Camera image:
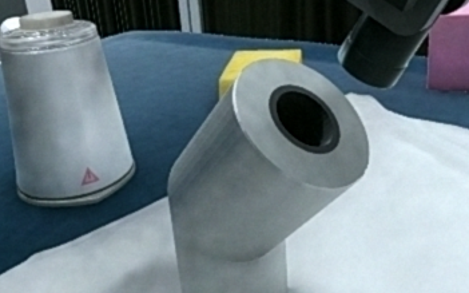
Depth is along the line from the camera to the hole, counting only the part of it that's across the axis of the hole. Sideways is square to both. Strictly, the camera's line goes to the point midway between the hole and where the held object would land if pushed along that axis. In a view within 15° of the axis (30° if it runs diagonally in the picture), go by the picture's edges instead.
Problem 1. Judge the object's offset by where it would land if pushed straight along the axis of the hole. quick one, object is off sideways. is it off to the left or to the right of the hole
to the right
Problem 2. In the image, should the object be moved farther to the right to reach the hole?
No
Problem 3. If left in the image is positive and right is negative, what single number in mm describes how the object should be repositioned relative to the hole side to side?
+2.4 mm
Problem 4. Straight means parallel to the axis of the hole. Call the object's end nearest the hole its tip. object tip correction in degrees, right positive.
-11
